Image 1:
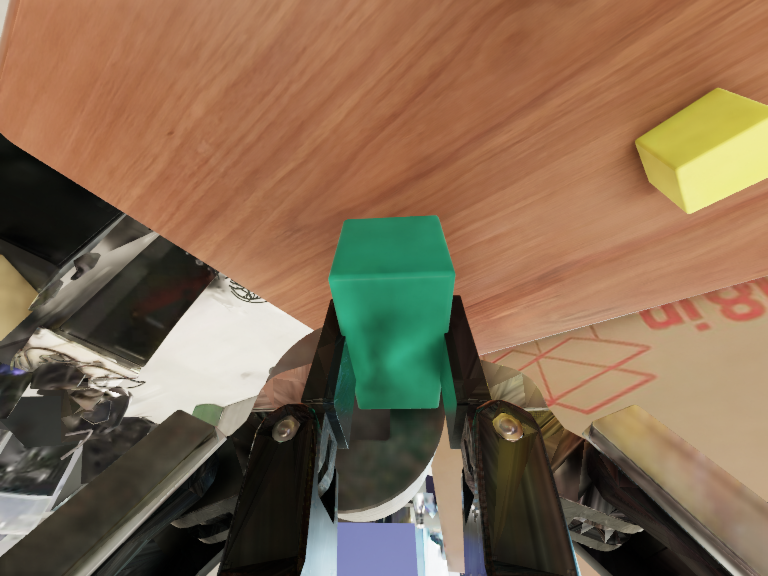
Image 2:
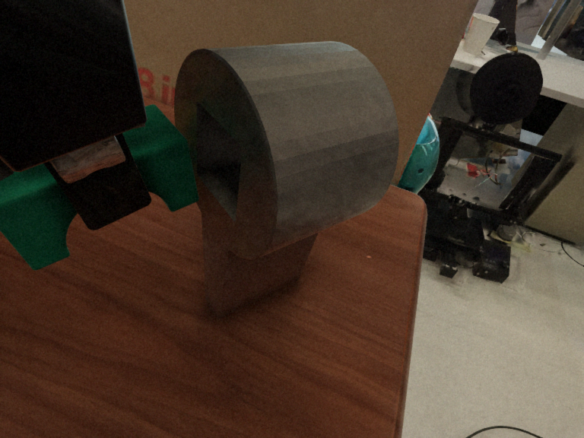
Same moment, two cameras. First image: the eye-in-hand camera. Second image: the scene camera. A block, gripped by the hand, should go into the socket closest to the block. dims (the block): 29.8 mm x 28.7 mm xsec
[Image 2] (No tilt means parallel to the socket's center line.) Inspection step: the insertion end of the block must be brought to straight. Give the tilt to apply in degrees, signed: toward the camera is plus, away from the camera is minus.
-5°

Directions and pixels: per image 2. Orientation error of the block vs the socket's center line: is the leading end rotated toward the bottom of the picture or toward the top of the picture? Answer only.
Up

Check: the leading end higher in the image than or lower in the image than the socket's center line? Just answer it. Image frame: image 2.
Higher

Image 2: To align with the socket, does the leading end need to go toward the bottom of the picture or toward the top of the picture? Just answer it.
Down

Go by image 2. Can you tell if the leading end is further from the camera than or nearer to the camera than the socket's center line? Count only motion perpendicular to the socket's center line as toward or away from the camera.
Further

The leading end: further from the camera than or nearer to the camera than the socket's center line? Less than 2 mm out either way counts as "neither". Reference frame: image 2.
Further

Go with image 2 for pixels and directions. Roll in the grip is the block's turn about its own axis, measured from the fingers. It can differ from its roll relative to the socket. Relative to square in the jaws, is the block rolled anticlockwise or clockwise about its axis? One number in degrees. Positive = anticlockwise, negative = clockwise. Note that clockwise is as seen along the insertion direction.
1
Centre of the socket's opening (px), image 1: (350, 394)
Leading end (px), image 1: (397, 373)
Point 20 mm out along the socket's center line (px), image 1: (342, 372)
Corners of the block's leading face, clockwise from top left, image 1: (364, 344), (429, 342), (439, 409), (358, 410)
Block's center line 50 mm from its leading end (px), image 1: (392, 272)
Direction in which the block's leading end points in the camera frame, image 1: [0.06, 0.77, 0.64]
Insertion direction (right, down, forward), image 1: [0.05, 0.67, 0.74]
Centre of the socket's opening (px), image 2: (216, 162)
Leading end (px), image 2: (178, 153)
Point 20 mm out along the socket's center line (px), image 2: (162, 176)
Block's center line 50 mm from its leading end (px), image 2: (36, 203)
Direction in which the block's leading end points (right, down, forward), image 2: [0.80, -0.41, 0.43]
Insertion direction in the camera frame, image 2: [0.79, -0.30, 0.53]
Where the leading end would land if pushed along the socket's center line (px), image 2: (193, 149)
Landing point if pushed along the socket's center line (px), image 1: (397, 380)

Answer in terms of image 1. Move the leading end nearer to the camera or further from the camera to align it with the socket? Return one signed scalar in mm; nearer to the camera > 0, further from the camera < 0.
1.5

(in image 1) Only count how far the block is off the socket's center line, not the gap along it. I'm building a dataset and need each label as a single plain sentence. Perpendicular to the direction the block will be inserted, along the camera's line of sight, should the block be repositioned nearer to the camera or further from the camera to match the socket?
It should be repositioned nearer to the camera.
